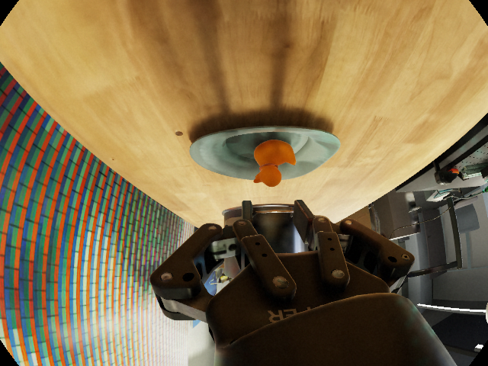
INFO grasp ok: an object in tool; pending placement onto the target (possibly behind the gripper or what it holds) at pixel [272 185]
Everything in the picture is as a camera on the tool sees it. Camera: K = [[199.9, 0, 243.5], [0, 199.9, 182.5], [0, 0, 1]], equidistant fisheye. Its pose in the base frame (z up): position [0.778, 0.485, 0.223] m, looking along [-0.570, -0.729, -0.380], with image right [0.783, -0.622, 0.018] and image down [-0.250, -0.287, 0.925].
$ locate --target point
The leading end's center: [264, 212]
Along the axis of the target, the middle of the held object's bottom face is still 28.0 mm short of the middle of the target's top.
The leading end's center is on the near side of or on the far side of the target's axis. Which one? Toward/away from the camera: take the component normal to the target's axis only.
far side
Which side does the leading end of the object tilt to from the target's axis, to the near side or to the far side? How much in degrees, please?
4 degrees to the near side
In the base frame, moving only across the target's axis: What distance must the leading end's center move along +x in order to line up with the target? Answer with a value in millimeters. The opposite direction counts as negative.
13.1
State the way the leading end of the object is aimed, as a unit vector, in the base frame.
[0.05, 0.06, -1.00]
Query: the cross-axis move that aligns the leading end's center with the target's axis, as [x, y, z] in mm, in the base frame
[13.1, 3.0, 0.0]
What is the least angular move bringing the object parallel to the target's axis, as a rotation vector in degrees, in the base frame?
[-3, 3, 0]
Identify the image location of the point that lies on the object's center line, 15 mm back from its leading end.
[265, 225]
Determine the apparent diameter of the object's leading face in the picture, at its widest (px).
86
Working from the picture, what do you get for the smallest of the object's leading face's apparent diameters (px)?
15
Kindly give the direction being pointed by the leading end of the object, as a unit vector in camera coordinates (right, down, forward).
[-0.02, -0.95, 0.31]
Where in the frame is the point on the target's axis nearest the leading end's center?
[273, 209]
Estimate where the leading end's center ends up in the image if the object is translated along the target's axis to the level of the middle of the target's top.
[263, 188]
